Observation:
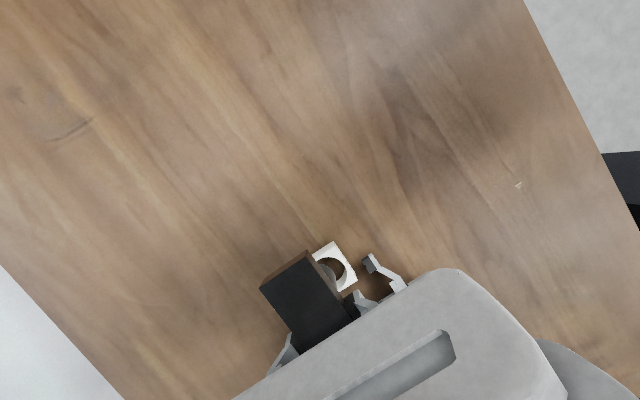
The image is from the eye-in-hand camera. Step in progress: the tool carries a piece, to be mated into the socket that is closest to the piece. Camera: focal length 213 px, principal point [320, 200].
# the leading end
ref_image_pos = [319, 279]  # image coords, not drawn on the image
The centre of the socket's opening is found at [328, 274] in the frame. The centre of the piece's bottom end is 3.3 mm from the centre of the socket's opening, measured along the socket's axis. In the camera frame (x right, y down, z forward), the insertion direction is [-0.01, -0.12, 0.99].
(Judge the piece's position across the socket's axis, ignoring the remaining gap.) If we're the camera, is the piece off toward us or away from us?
away from us
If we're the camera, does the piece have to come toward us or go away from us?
toward us
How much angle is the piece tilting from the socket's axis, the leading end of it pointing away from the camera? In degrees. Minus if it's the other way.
1
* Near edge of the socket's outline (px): [327, 257]
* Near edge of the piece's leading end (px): [318, 263]
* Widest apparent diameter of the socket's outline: 37 px
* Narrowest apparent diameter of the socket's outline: 35 px
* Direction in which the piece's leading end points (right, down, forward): [0.01, -0.11, 0.99]
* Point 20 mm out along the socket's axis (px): [329, 284]
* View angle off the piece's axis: 27°
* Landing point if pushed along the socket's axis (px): [319, 278]
